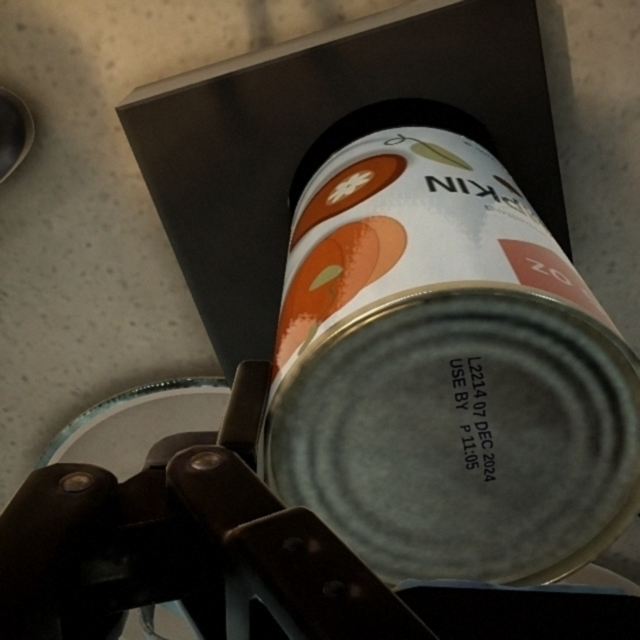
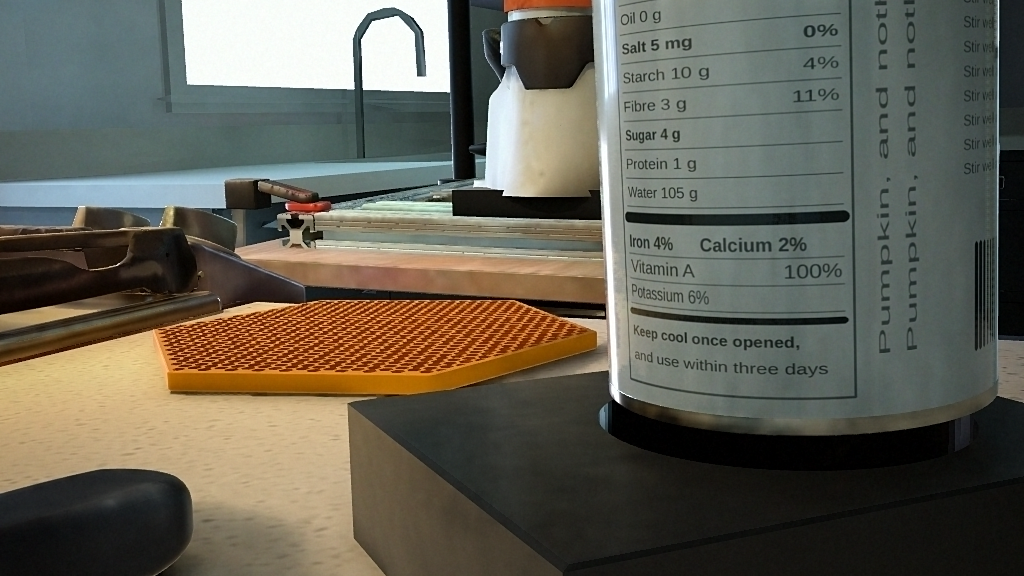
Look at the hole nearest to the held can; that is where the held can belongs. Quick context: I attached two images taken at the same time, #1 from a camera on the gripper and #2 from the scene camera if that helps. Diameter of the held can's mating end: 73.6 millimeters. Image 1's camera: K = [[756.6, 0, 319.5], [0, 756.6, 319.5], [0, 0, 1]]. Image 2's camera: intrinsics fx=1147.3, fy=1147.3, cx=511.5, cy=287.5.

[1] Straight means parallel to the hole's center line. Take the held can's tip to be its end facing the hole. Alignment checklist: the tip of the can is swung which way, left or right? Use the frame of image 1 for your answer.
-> right
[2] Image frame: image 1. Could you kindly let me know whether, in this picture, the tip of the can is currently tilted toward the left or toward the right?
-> The tip is tilted toward the right.
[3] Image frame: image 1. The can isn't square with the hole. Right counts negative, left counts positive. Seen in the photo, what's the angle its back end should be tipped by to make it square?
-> -2°
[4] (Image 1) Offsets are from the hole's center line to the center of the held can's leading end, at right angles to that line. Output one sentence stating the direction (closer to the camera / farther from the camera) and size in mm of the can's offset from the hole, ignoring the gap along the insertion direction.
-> The can is 5.6 mm farther from the camera.
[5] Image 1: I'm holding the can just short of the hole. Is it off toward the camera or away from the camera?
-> It's off away from the camera.
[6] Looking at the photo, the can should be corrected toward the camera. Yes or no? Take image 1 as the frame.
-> Yes
